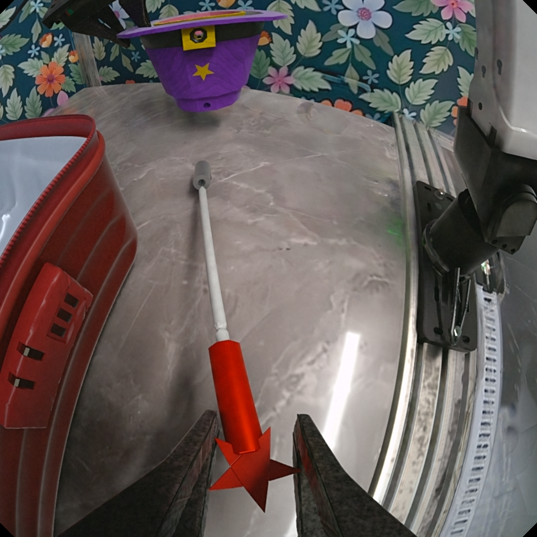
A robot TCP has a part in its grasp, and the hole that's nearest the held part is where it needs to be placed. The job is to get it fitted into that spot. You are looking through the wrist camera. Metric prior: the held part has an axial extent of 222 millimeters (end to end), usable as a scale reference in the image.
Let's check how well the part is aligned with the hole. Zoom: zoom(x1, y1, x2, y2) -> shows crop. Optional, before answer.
zoom(160, 140, 260, 240)
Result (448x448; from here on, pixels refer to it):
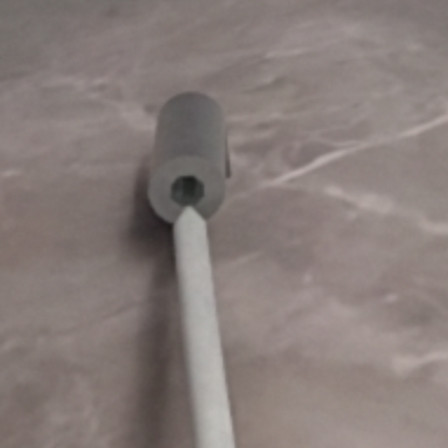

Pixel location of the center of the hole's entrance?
(187, 191)

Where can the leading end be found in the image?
(188, 210)

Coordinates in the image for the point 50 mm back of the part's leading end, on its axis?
(202, 351)

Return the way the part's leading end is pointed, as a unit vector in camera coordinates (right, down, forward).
[-0.25, -0.70, 0.67]

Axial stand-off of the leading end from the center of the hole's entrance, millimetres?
0.1 mm

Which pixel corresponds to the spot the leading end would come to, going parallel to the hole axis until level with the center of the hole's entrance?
(188, 210)

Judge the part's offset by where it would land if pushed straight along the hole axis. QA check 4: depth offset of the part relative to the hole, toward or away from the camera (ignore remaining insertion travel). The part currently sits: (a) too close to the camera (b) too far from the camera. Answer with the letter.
b

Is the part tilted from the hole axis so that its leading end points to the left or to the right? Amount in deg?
left, 3°

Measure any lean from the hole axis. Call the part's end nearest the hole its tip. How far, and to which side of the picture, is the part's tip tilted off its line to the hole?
3° to the left

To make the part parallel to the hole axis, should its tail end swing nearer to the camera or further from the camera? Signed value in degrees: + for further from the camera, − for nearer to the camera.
-1

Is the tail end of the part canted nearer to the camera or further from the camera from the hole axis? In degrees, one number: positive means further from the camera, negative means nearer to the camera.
+1
